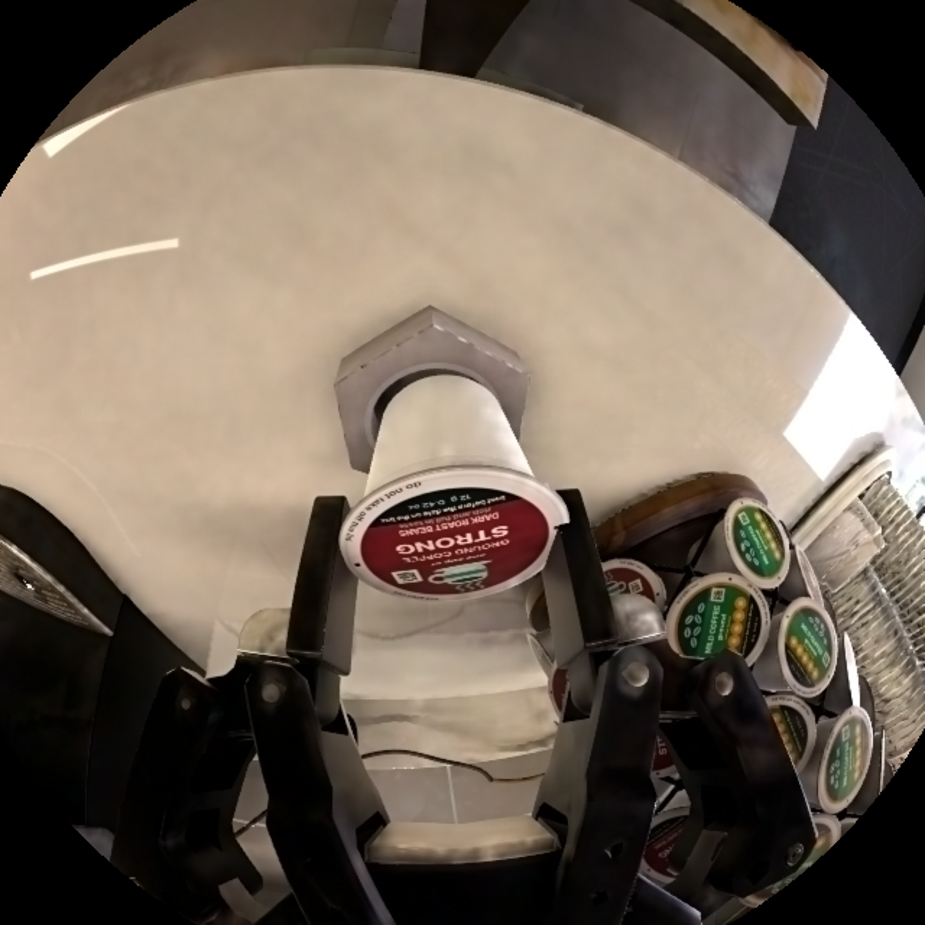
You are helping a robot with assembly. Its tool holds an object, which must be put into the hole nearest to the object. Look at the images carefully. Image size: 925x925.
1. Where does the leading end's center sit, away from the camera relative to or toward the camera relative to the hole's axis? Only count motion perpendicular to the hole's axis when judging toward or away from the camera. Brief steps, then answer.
Leading end at (442, 425), hole at (433, 425)
Gap along the axis ≈ 3.3 mm
Pushed straight in, it lands at (441, 418)
Its miss has a component of 5.2 px toward the camera
Scale that way ≈ 2.61 px/mm
Offset = 5.2 / 2.61 = 2.0 mm
=> Toward
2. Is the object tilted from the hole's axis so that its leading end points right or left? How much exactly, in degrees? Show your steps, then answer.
Leading end at (442, 425)
30 mm back along its center line: (451, 501)
If it were straight, that would be at (453, 500)
The difference has a component of 2.5 px left
At about 4.17 px/mm, that's 2.5 / 4.17 = 0.6 mm
Its tail end leans asin(0.6 / 30) = 1° that way, so its leading end points right
=> Right, 1°
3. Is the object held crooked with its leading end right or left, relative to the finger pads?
Left
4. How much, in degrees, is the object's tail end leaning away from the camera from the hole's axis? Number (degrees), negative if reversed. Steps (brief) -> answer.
If it were straight, the object would be seen about 37° from end-on
It's seen about 38° from end-on
Its tail end leans 38 - 37 = 1° away from the camera, so its leading end points toward the camera
=> 1
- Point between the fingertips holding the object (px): (446, 507)
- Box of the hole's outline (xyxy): [370, 369, 496, 471]
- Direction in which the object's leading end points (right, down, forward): [-0.11, -0.68, 0.72]
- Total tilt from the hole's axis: 1°
